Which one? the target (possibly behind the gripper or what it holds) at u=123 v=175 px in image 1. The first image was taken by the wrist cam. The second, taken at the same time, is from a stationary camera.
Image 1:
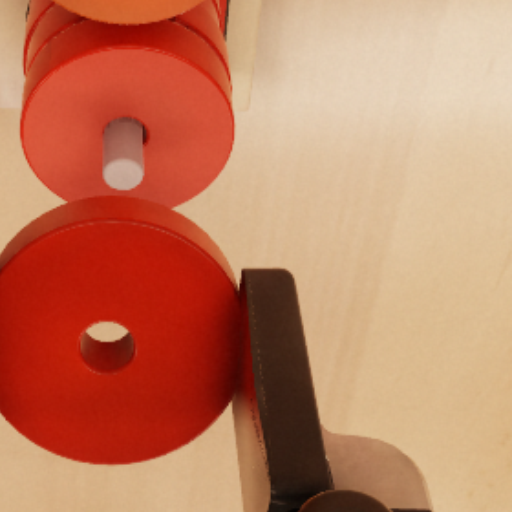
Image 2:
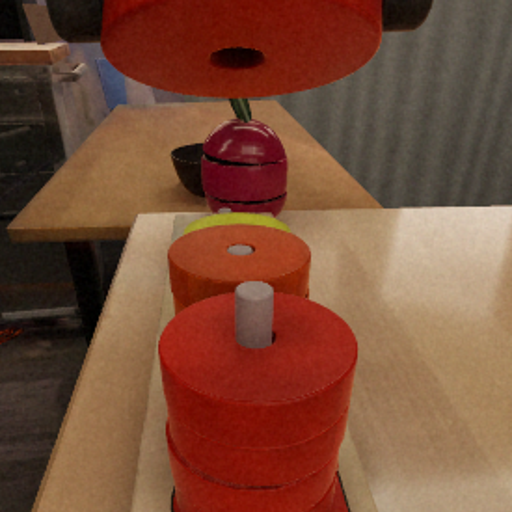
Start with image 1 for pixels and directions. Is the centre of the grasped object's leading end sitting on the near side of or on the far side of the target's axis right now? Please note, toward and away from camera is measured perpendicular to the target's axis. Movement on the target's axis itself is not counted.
Near side

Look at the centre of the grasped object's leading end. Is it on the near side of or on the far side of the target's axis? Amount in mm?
Near side, 2.0 mm

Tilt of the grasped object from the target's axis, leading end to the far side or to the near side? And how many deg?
Far side, 22 degrees

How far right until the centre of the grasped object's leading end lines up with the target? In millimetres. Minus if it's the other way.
1.8
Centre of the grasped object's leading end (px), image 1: (112, 317)
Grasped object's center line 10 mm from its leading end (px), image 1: (112, 347)
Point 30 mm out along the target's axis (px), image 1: (124, 305)
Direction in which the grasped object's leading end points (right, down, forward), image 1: [-0.03, -0.35, 0.94]
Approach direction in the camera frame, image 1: [-0.03, -0.68, 0.73]
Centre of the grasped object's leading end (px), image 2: (242, 59)
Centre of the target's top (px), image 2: (254, 288)
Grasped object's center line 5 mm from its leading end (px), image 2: (240, 18)
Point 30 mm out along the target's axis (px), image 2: (256, 97)
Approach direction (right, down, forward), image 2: [-0.01, 0.83, 0.55]
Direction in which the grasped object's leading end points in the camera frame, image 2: [0.03, 0.98, 0.20]
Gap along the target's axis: 34.4 mm
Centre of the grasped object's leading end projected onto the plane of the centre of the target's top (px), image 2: (242, 283)
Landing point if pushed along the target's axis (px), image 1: (112, 165)

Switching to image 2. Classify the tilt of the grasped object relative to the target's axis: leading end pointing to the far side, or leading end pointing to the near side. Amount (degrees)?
Near side, 22 degrees
